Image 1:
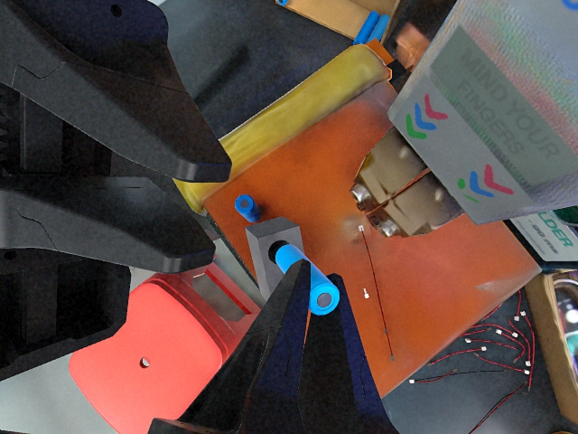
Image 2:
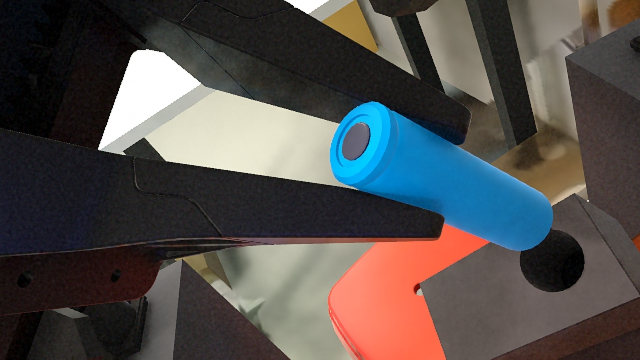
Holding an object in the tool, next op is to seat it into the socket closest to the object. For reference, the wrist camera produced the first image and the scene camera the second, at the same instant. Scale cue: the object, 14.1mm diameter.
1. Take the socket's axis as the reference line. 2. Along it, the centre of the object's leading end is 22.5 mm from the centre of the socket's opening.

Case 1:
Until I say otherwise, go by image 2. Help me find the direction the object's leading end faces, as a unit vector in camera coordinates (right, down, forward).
[0.78, 0.30, 0.54]
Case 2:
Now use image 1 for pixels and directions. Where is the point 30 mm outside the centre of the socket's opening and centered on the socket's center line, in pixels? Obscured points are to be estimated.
(299, 268)
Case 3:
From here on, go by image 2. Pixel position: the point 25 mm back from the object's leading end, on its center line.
(451, 186)
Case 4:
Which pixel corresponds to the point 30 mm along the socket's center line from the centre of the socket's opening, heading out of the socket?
(489, 237)
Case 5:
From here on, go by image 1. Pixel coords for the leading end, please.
(287, 256)
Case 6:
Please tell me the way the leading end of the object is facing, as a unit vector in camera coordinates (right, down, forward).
[-0.31, -0.24, 0.92]
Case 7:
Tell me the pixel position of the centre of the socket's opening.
(280, 252)
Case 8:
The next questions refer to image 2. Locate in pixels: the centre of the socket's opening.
(550, 260)
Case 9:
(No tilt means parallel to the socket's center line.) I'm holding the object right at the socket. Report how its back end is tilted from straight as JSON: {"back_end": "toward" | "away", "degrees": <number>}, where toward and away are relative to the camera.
{"back_end": "away", "degrees": 5}
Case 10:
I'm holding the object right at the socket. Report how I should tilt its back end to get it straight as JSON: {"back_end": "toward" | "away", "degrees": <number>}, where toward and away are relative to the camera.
{"back_end": "toward", "degrees": 5}
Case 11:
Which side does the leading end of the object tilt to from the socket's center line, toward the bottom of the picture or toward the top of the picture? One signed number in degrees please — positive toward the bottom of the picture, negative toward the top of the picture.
0
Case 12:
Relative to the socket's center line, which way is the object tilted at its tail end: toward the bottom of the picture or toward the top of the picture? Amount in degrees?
0°
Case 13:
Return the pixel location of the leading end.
(522, 219)
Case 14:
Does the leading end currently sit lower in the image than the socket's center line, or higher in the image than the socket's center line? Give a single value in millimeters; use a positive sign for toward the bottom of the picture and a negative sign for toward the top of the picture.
-6.2
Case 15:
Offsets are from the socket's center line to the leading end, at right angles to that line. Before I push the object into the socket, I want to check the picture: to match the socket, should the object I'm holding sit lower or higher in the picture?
lower
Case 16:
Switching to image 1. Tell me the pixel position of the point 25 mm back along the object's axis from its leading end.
(303, 274)
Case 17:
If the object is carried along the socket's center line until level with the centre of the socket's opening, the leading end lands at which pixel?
(274, 245)
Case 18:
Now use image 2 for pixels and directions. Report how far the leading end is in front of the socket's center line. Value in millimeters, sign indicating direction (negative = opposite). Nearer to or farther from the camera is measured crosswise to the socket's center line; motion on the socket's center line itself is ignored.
+1.1
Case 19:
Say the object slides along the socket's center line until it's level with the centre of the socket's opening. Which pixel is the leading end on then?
(565, 239)
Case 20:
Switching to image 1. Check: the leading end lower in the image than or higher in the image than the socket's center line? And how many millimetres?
4.9 mm higher
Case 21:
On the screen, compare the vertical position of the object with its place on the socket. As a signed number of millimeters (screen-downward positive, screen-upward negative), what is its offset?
-4.9 mm
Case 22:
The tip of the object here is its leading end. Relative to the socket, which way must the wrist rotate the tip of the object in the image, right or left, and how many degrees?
Left, 3 degrees
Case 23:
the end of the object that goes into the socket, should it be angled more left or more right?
left
